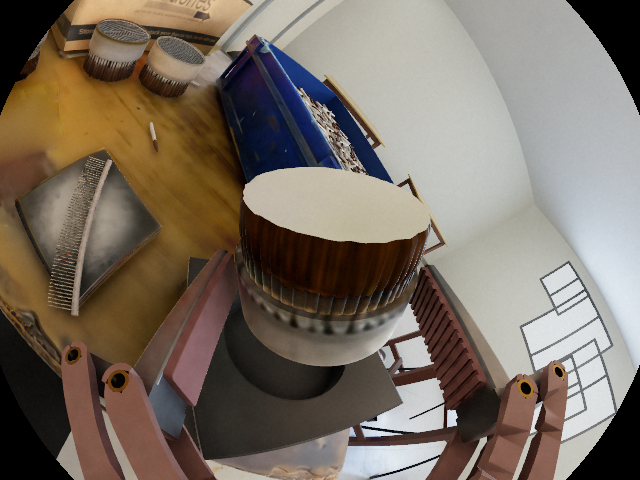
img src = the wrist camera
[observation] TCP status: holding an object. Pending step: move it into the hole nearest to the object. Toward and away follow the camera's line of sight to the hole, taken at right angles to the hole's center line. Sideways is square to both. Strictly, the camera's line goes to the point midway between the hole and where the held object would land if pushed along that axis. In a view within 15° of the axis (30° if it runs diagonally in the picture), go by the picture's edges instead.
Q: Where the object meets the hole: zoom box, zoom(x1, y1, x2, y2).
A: zoom(160, 160, 480, 480)
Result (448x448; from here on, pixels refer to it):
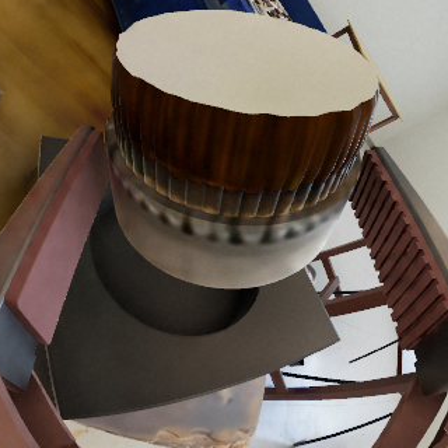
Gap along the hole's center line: 45.4 mm
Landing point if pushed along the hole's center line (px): [181, 249]
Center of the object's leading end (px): [226, 191]
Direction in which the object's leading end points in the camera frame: [-0.11, 0.84, 0.53]
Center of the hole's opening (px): [181, 248]
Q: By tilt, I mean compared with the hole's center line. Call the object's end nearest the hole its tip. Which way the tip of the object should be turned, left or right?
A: It should be turned to the left.
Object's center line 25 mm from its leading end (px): [234, 137]
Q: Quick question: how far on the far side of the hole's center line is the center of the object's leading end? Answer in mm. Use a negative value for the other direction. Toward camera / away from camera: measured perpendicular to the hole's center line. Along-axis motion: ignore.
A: -0.5
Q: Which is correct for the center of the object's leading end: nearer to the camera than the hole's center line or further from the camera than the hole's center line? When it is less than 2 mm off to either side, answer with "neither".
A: neither
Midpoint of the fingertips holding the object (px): [233, 144]
